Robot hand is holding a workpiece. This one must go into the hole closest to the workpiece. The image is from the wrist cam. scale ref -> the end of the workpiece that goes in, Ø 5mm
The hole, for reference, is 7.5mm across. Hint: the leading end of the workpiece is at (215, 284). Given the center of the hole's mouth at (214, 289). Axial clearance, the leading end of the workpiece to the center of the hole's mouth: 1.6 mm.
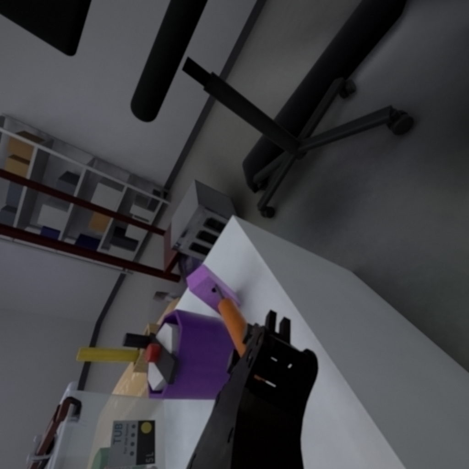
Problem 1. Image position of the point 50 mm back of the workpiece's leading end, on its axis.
(227, 307)
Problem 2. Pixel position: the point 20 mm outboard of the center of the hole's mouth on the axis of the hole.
(219, 301)
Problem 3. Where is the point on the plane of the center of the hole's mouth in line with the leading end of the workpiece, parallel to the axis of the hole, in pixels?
(215, 284)
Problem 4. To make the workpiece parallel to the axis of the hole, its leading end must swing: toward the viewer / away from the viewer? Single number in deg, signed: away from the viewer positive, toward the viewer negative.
-11
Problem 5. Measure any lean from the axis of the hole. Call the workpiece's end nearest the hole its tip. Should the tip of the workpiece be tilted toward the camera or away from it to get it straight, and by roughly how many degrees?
Toward the camera, 11°
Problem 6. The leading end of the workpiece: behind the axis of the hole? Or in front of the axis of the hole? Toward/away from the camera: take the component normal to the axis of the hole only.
in front
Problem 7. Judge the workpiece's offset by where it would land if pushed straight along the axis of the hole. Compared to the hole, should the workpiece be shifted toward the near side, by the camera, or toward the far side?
Toward the far side, 8 mm.
